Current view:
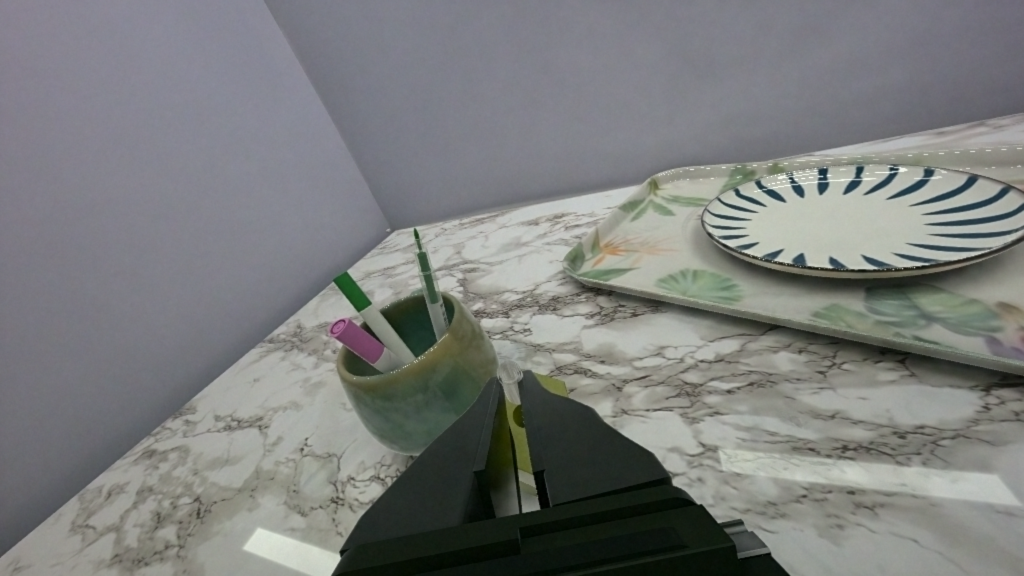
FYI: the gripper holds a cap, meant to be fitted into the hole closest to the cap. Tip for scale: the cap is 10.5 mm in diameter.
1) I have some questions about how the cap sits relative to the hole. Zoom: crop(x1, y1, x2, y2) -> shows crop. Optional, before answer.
crop(450, 300, 610, 460)
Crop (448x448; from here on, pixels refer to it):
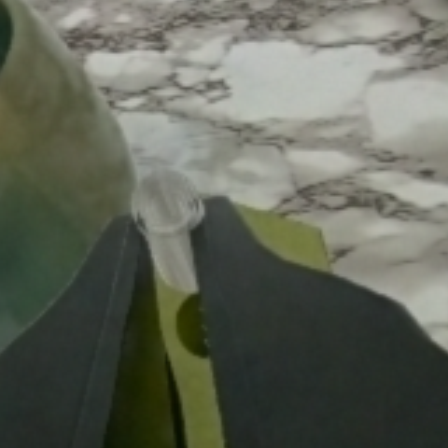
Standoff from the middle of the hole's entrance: 33.8 mm
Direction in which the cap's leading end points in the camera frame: [0.09, 0.47, 0.88]
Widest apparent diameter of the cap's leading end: 65 px
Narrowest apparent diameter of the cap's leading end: 62 px
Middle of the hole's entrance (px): (210, 322)
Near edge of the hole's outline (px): (220, 357)
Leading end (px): (189, 260)
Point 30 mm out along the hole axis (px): (190, 259)
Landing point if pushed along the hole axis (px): (211, 331)
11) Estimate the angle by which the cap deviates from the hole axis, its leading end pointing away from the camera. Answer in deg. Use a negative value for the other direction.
+13
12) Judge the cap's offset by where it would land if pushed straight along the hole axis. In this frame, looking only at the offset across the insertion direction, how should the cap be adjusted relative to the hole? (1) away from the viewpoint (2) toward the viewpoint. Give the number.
1
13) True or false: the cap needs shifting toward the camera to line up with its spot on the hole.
False
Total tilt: 13°
